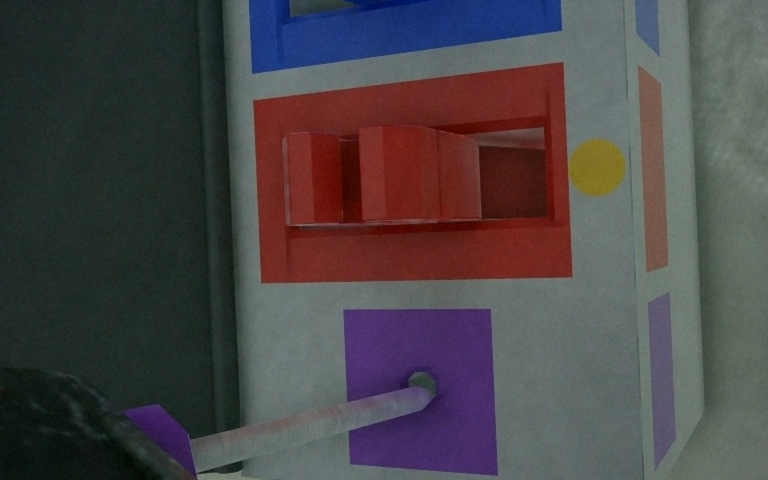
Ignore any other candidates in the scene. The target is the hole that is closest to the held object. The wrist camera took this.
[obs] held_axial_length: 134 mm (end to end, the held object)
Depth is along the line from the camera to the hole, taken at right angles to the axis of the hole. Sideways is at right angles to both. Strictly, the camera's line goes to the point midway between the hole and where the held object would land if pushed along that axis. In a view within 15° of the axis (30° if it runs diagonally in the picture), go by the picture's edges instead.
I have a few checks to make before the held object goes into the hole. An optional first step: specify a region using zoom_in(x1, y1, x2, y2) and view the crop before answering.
zoom_in(330, 280, 490, 440)
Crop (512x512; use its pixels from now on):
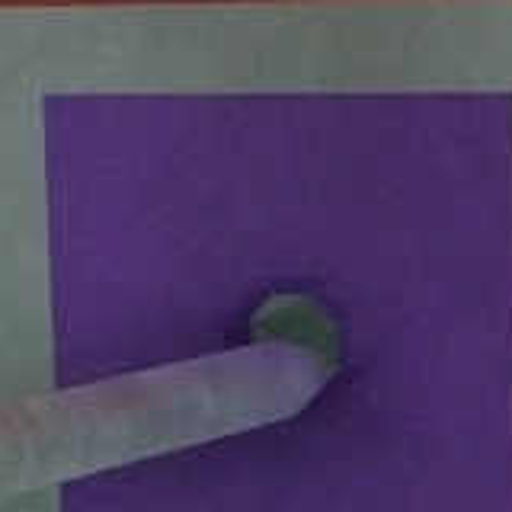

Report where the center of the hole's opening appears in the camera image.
(280, 351)

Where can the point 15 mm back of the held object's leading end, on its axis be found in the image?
(175, 406)

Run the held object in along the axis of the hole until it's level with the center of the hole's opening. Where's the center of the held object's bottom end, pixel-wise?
(322, 366)

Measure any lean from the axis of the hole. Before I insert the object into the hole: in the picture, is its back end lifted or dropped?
Lifted

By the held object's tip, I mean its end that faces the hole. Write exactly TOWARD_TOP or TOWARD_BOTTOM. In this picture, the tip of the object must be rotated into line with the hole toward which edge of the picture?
TOWARD_TOP

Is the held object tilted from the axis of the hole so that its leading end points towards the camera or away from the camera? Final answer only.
Towards

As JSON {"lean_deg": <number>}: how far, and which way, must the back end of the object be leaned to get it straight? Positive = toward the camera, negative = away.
{"lean_deg": 10}

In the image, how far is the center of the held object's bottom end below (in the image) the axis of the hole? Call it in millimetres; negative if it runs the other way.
2.0

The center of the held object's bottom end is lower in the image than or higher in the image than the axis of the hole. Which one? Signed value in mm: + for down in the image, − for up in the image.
2.0

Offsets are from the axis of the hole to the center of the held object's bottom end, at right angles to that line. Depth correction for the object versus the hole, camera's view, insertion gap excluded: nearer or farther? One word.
farther

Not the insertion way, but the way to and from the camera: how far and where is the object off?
2.3 mm too close to the camera

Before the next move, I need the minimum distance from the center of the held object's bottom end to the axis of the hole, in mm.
3.0

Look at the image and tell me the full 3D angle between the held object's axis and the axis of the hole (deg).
11
